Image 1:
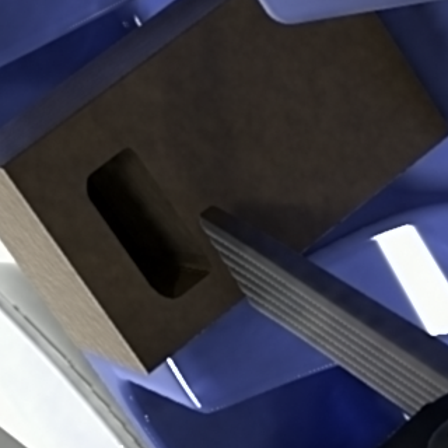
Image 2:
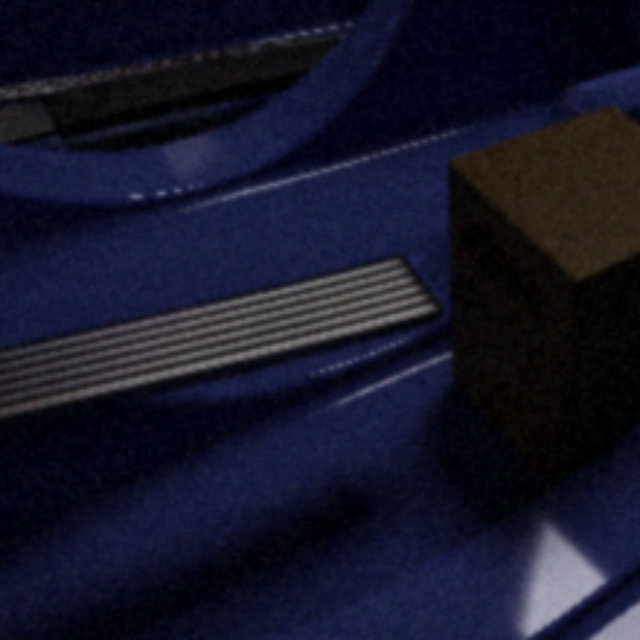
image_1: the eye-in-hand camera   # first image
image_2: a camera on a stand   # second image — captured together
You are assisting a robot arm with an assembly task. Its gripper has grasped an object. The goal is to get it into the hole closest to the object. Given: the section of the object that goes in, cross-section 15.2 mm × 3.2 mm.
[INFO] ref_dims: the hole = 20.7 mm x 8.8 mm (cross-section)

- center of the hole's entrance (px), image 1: [147, 226]
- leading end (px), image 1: [231, 255]
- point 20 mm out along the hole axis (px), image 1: [198, 232]
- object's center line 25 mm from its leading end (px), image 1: [299, 299]
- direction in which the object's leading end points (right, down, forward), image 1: [-0.24, -0.18, 0.96]
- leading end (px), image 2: [425, 284]
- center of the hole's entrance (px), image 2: [502, 269]
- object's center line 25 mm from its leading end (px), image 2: [268, 323]
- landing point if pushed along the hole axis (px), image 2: [476, 262]
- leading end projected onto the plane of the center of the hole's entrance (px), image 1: [205, 251]
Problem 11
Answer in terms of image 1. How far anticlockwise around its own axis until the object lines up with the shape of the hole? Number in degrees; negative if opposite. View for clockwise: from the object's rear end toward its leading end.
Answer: 1
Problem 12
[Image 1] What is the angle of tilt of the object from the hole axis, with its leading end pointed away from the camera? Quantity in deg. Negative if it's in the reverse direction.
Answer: 1
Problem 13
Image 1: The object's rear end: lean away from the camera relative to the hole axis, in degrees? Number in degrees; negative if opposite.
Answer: -1
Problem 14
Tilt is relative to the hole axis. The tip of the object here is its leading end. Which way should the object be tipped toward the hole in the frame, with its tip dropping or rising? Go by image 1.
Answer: dropping
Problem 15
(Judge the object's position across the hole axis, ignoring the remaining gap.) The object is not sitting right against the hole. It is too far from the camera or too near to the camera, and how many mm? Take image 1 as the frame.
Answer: Too far from the camera, by 8.5 mm.
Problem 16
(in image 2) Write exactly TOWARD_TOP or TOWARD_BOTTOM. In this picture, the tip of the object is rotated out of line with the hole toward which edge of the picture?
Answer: TOWARD_BOTTOM
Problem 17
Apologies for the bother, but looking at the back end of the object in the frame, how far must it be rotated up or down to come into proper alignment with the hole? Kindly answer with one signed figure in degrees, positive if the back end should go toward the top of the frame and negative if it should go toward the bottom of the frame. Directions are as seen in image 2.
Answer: -8°
